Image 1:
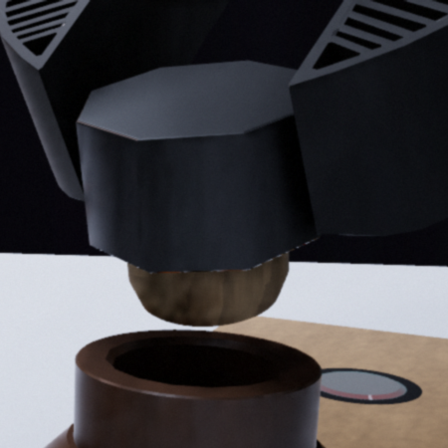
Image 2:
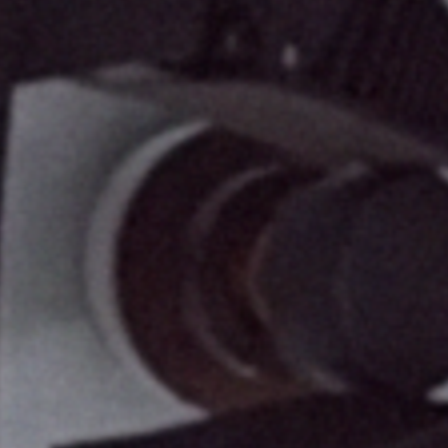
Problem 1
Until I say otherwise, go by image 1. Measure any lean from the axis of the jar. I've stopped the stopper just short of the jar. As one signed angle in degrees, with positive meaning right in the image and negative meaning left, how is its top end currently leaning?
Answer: -5°
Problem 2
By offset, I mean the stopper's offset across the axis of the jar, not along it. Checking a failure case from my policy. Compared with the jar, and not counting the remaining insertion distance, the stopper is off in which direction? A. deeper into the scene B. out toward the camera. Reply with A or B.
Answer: A
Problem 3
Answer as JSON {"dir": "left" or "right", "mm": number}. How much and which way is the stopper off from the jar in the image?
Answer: {"dir": "right", "mm": 1}
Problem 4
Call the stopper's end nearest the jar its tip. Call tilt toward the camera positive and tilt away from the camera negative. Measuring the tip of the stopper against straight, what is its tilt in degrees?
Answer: -15°
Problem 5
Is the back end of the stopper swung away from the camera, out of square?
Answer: No
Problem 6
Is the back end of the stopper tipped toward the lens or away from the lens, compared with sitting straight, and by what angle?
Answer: Toward the lens, 15°
